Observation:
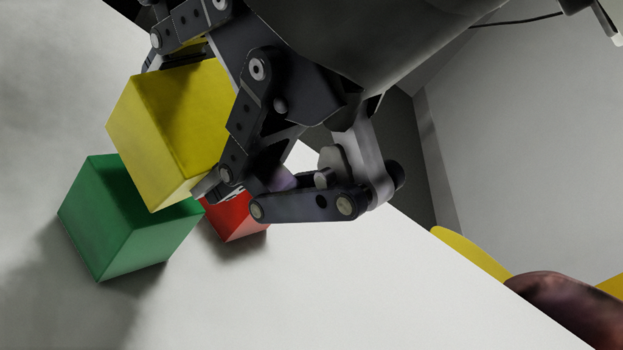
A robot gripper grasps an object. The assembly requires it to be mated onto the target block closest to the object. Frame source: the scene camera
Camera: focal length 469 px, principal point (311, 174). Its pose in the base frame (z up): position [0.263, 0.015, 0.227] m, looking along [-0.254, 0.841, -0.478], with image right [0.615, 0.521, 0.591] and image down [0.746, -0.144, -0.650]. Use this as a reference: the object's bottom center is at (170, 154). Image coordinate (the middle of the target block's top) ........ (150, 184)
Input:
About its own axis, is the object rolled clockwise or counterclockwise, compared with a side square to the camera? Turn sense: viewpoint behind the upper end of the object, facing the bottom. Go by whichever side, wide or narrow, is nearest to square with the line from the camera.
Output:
clockwise

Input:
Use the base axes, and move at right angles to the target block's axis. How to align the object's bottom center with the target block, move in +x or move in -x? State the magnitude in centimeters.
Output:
0.0 cm

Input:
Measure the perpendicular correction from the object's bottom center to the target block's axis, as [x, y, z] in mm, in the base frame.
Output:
[0.1, -0.3, 0.0]

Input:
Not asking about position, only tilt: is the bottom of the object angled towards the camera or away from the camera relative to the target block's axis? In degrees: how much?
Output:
away, 24°

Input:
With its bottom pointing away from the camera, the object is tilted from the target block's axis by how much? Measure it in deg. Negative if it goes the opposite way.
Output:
24

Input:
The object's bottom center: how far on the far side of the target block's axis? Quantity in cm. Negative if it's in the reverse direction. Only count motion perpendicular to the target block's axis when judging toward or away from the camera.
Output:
0.0

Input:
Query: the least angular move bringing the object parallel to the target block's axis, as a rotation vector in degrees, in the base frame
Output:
[-18, -16, 0]

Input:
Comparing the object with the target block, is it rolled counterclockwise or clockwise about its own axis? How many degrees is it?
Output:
counterclockwise, 5°

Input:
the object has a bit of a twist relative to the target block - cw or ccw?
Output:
ccw

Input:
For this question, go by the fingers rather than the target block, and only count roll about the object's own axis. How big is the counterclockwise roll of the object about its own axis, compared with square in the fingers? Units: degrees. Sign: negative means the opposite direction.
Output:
0

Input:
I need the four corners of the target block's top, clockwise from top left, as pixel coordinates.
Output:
(86, 154), (164, 148), (207, 212), (132, 230)

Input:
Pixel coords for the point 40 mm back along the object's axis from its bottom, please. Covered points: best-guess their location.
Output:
(199, 121)

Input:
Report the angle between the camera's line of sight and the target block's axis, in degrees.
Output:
49°

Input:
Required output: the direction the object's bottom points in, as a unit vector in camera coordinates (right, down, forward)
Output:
[-0.56, 0.35, 0.76]

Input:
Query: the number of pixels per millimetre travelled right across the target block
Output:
1.9

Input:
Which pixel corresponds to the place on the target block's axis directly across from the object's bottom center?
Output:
(170, 154)

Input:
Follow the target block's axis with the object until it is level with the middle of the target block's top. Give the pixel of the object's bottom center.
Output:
(150, 184)
